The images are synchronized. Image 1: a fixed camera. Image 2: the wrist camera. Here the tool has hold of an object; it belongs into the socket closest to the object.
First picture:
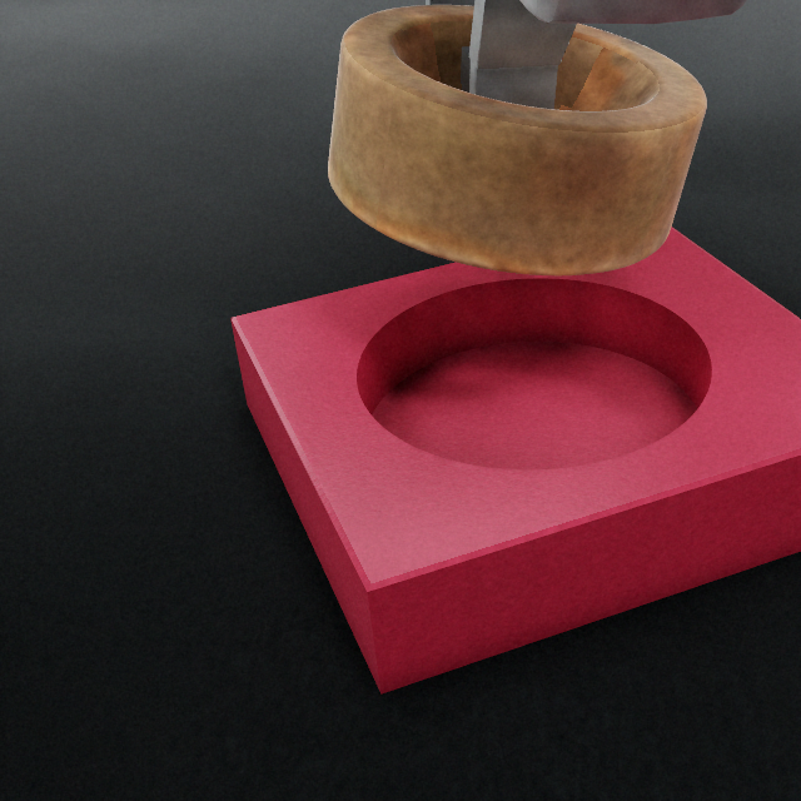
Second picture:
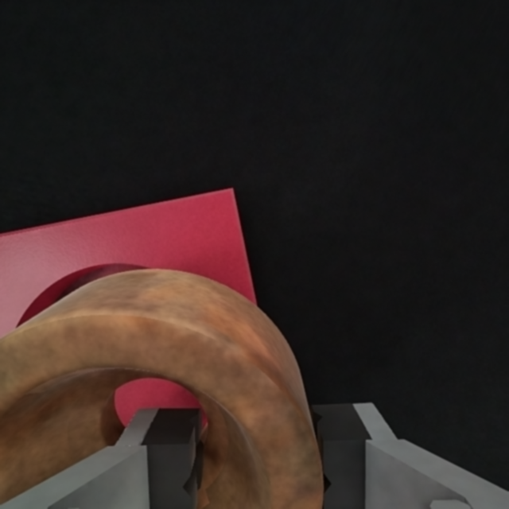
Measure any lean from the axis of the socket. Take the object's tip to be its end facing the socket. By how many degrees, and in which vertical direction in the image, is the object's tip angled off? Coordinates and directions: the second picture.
12° up
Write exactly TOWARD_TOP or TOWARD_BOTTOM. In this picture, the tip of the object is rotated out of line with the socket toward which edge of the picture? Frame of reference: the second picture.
TOWARD_TOP
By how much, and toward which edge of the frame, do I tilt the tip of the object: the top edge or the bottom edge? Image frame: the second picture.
12° toward the bottom edge
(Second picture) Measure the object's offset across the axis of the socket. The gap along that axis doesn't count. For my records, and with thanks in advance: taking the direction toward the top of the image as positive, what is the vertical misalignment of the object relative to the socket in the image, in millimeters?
+1.2 mm
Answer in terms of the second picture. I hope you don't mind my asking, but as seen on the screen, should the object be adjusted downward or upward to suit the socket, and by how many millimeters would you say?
Downward, 1.2 mm
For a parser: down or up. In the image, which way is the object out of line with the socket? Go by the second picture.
up
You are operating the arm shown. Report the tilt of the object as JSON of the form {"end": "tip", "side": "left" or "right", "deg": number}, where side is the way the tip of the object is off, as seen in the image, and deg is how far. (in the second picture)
{"end": "tip", "side": "right", "deg": 2}
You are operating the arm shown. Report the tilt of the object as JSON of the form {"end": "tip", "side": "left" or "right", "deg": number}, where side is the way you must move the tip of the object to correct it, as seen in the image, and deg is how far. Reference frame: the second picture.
{"end": "tip", "side": "left", "deg": 2}
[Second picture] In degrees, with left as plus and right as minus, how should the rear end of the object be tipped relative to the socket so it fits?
-2°
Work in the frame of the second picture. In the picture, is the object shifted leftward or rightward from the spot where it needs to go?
It's shifted rightward.
